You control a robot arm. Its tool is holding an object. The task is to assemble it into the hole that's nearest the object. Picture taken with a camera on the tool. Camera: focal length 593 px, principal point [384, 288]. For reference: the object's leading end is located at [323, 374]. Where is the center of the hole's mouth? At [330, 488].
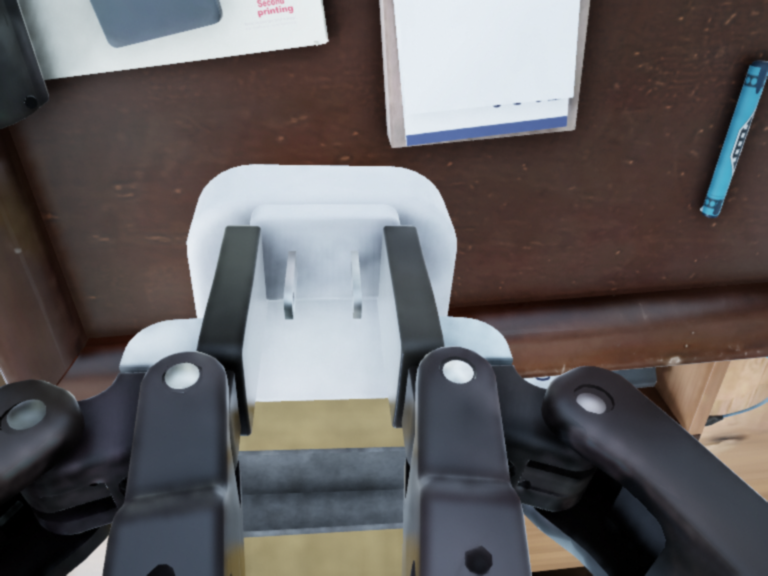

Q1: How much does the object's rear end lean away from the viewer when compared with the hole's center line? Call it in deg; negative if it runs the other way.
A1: -6

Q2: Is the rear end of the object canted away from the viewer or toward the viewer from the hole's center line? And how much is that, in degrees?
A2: Toward, 6°

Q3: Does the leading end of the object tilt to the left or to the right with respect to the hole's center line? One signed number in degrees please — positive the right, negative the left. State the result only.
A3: 0

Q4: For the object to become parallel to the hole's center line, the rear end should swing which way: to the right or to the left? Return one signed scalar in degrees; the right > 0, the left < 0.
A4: 0

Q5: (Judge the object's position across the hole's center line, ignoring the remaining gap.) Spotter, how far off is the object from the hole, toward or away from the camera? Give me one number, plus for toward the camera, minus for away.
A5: -12.0 mm
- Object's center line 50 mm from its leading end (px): [323, 221]
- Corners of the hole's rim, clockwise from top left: [221, 456], [434, 450], [449, 523], [207, 533]
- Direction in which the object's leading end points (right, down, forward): [-0.06, 0.78, 0.62]
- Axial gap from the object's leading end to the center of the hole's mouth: 32.5 mm
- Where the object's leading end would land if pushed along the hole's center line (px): [323, 456]
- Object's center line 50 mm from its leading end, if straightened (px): [324, 209]
